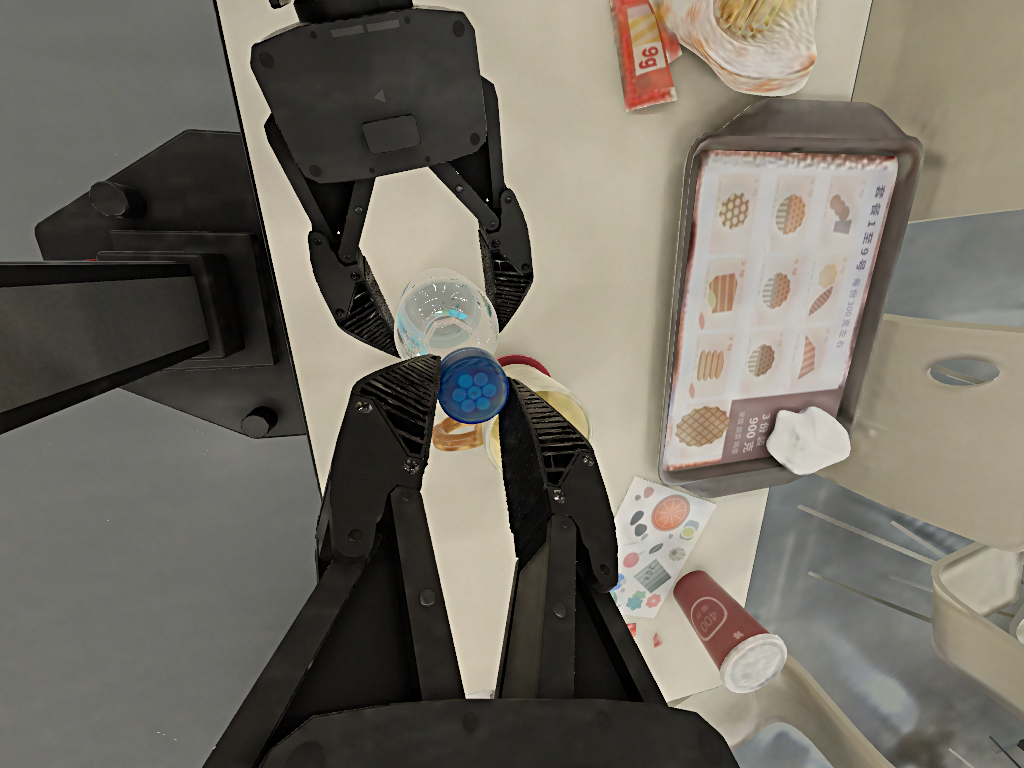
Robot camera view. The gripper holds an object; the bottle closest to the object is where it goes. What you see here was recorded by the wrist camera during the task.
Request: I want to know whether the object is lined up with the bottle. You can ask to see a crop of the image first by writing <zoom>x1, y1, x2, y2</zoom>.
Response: <zoom>390, 300, 540, 450</zoom>
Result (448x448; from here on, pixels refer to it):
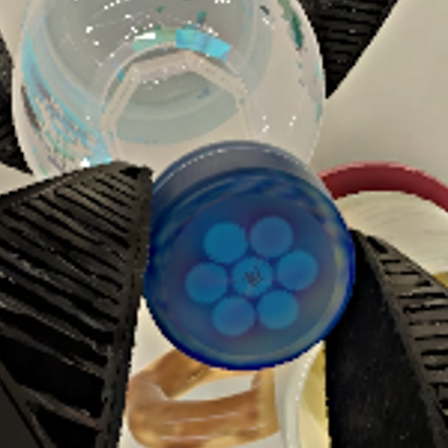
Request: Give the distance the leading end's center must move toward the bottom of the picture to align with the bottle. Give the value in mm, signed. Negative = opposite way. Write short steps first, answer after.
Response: Leading end at (236, 239), bottle at (182, 139)
Gap along the axis ≈ 19.8 mm
Pushed straight on, it lands at (225, 204)
Its miss has a component of 67.7 px toward the bottom of the picture
Scale that way ≈ 5.87 px/mm
Offset = 67.7 / 5.87 = 11.5 mm
Final answer: -11.5
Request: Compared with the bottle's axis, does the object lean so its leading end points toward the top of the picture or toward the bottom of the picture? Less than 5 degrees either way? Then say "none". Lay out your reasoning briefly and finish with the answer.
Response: Leading end at (236, 239)
10 mm back along its center line: (245, 261)
If it were straight, that would be at (243, 259)
The difference has a component of 2.1 px toward the bottom of the picture
At about 6.61 px/mm, that's 2.1 / 6.61 = 0.3 mm
Its rear end leans asin(0.3 / 10) = 2° that way, so its leading end points toward the top of the picture
Final answer: none
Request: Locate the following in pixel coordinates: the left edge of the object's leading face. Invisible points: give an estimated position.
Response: (132, 246)
